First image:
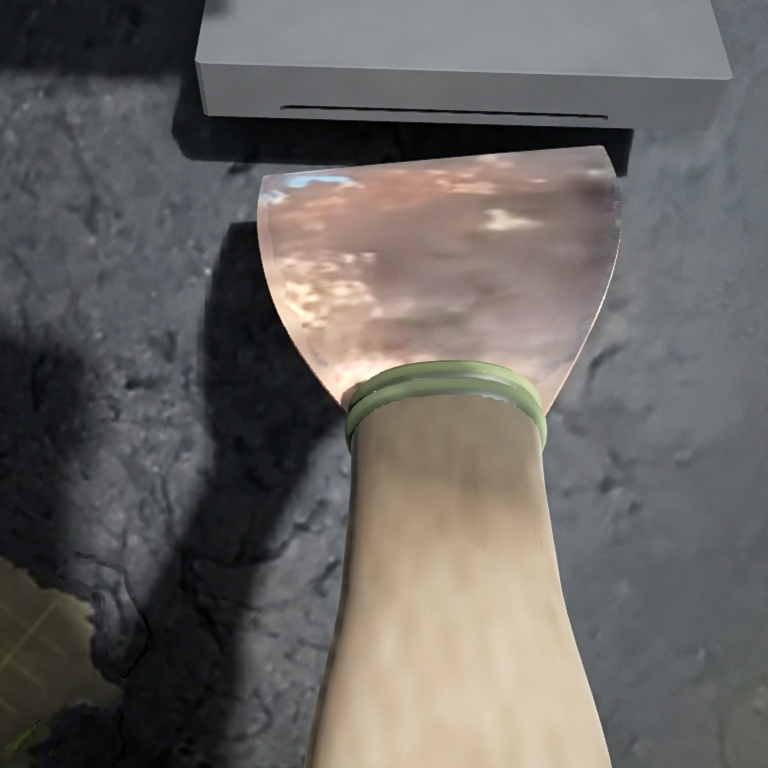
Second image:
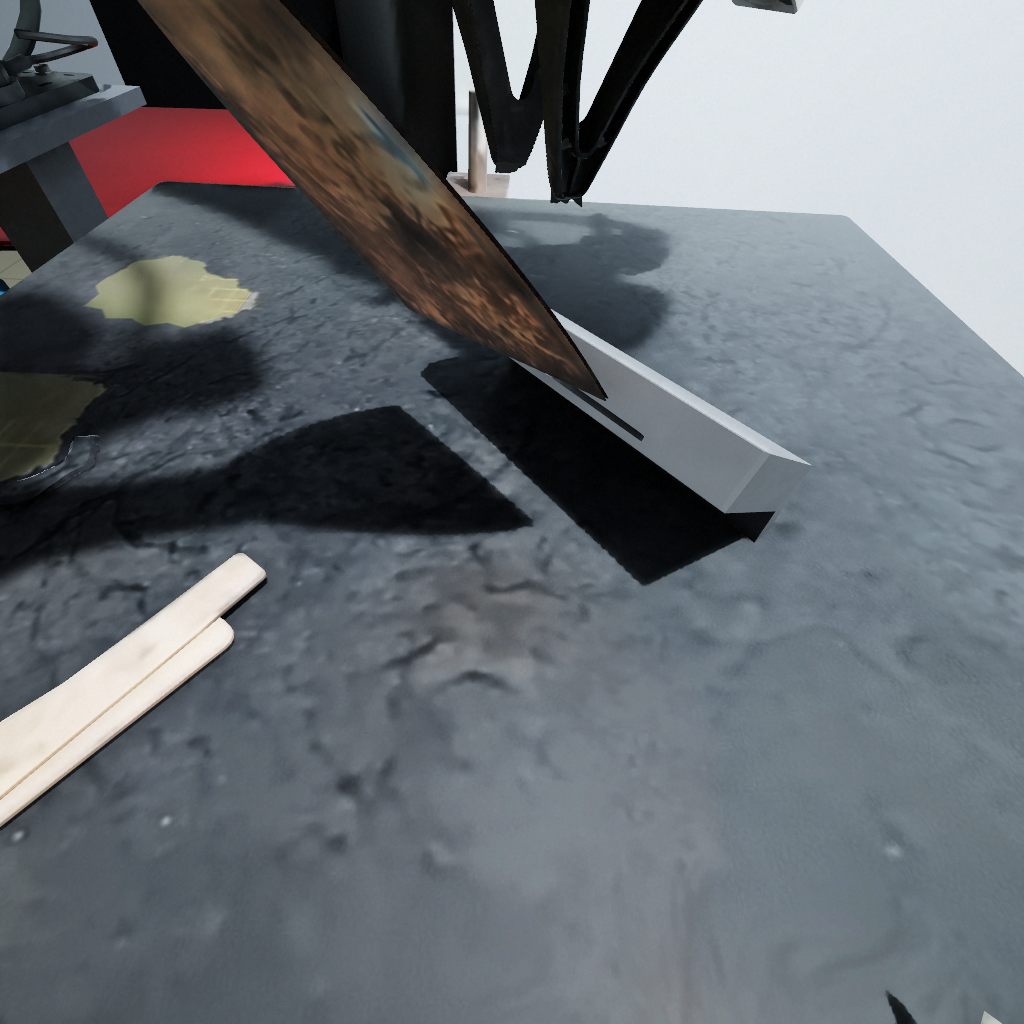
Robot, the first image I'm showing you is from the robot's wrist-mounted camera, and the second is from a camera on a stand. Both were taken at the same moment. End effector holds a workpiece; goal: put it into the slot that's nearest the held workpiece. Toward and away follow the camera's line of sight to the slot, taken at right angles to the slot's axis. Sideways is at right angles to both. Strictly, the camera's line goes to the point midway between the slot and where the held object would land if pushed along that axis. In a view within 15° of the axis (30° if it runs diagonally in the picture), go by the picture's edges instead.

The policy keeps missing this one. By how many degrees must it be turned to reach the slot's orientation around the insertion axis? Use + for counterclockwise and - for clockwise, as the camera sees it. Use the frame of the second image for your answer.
-8°

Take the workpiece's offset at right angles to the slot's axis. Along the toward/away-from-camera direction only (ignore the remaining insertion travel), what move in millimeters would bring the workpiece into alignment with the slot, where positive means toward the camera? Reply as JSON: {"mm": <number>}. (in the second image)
{"mm": 3}

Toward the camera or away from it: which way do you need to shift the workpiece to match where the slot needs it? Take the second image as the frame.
Toward

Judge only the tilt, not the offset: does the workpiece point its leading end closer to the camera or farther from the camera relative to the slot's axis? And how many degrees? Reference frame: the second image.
farther, 2 deg

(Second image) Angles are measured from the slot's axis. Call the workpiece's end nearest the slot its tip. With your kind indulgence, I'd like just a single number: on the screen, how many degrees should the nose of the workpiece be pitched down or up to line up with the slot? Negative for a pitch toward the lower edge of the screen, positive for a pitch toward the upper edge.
+22°

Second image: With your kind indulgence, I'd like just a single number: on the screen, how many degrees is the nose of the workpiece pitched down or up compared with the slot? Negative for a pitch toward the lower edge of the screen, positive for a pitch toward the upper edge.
-22°

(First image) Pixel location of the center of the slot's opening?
(444, 112)

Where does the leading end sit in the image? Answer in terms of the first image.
(431, 160)

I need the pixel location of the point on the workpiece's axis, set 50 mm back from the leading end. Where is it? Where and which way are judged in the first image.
(433, 267)

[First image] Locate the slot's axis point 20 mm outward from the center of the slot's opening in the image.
(447, 174)

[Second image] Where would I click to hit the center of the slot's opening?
(540, 366)

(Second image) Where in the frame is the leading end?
(494, 348)

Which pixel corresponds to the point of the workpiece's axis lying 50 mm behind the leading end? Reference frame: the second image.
(352, 184)

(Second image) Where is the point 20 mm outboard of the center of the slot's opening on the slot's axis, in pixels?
(491, 349)

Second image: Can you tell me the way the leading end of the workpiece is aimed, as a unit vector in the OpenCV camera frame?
[0.47, 0.31, 0.83]

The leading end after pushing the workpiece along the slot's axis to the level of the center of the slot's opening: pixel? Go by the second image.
(532, 361)

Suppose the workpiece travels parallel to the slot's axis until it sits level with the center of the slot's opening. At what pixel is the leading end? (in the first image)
(429, 112)

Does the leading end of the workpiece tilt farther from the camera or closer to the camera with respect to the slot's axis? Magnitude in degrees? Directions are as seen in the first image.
farther, 22 deg

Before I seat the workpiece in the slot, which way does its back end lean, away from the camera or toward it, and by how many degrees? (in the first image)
Toward the camera, by 22 degrees.
